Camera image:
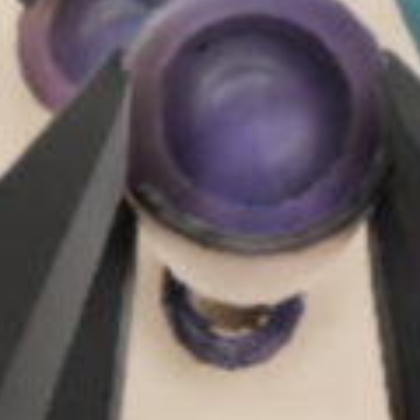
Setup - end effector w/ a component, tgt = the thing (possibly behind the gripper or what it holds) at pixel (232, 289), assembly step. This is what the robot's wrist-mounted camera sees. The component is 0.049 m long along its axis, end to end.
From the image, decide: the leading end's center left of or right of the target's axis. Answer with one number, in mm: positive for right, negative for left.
3.0

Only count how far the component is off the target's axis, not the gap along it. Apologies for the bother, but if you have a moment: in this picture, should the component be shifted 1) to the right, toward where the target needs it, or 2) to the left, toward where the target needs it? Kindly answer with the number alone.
2

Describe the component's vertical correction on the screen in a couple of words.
Move it down

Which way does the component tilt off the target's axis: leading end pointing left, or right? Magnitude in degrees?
left, 1°

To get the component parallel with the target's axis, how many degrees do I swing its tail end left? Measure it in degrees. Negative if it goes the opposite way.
1

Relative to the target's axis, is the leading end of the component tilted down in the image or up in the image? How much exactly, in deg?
down, 6°

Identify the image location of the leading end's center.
(249, 189)

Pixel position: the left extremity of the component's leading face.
(140, 188)

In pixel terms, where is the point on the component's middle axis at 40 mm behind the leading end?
(253, 114)

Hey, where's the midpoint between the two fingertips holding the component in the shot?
(251, 89)

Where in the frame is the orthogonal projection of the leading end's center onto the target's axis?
(226, 292)

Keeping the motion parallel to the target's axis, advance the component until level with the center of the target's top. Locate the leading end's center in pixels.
(250, 205)
